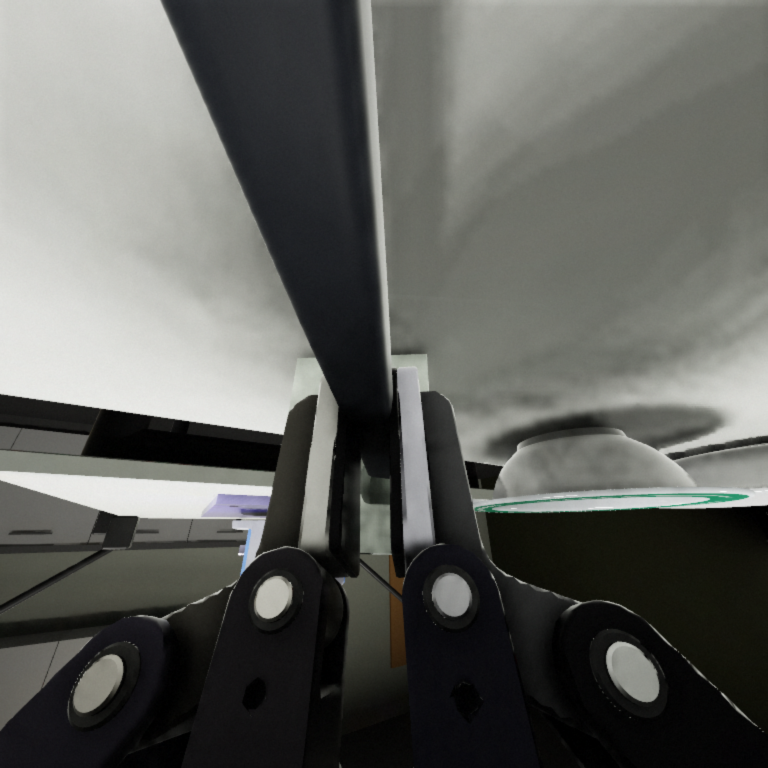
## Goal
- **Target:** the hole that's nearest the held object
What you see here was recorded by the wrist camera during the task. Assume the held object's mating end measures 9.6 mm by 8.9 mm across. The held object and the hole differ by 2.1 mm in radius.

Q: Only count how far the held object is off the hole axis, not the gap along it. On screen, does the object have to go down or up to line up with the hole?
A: Down
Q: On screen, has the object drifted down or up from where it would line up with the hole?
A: Up
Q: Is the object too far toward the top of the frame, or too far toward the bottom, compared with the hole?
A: Too far toward the top
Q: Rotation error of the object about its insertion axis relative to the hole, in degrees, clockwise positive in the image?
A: +5
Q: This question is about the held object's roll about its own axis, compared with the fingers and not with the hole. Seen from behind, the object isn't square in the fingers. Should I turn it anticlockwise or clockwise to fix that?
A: anticlockwise
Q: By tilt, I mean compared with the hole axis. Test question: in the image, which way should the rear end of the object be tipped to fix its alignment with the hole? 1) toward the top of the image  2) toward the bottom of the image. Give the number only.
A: 2
